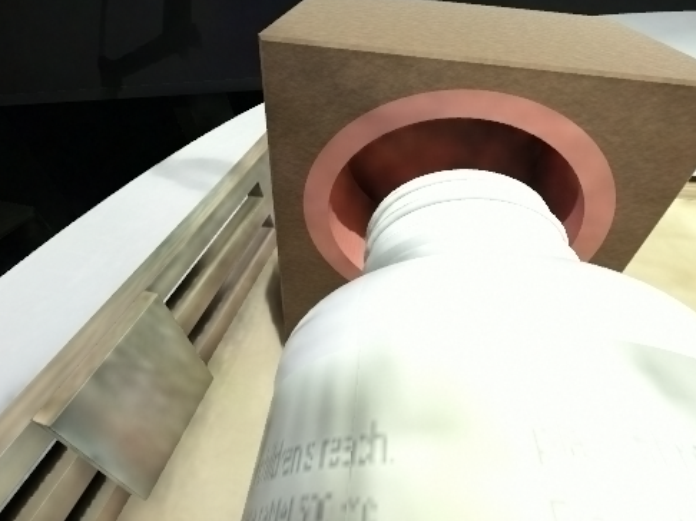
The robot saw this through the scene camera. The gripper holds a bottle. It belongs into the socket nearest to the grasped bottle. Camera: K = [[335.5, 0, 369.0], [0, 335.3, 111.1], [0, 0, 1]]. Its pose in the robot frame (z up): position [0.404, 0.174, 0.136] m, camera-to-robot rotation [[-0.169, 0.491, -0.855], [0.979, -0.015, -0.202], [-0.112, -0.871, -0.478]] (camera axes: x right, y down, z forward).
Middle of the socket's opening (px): (449, 223)
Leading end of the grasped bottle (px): (458, 232)
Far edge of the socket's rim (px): (461, 298)
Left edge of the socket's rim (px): (332, 233)
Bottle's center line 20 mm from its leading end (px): (477, 345)
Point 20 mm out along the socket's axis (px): (462, 311)
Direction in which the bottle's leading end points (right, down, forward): [0.08, -0.54, 0.84]
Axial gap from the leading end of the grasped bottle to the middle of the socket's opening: 0.8 cm
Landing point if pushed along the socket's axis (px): (453, 202)
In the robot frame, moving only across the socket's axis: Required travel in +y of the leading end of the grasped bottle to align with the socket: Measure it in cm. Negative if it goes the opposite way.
-0.1
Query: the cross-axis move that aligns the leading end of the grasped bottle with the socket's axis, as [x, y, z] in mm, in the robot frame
[0.1, -0.7, -6.5]
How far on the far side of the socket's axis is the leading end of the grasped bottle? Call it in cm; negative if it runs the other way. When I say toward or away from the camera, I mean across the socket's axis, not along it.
-0.6
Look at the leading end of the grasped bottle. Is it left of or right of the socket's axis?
Right
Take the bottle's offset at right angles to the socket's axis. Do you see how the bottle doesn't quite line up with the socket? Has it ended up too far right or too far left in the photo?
It's ended up too far right.
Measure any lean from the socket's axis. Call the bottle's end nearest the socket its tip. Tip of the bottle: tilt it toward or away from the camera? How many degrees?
Away, 3.7°
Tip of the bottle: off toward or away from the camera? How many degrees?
Toward, 3.7°
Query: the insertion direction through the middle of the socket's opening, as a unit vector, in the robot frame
[-1.00, -0.08, 0.00]
